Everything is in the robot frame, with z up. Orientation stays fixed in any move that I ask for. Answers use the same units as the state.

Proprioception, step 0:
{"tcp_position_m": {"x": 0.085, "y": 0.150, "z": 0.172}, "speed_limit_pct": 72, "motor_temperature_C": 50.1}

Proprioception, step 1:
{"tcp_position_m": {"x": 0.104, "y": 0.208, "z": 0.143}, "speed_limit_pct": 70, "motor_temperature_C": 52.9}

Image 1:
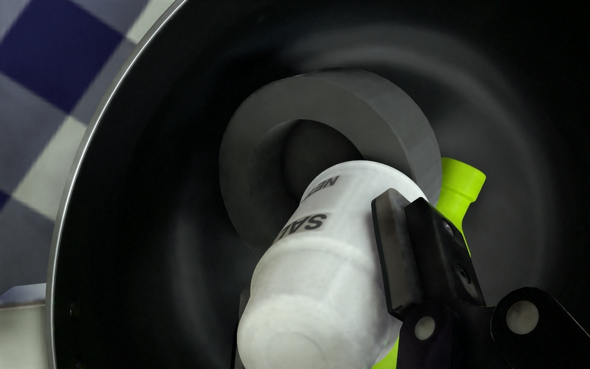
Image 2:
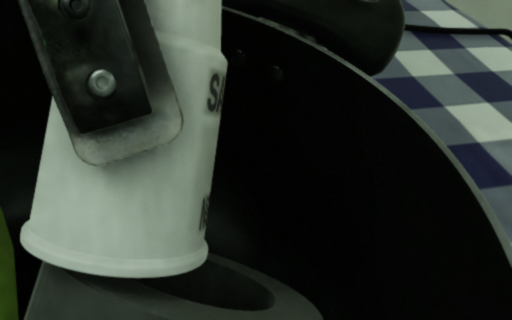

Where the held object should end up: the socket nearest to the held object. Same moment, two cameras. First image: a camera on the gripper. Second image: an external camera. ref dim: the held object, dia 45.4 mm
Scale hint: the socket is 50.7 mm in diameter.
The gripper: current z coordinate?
0.143
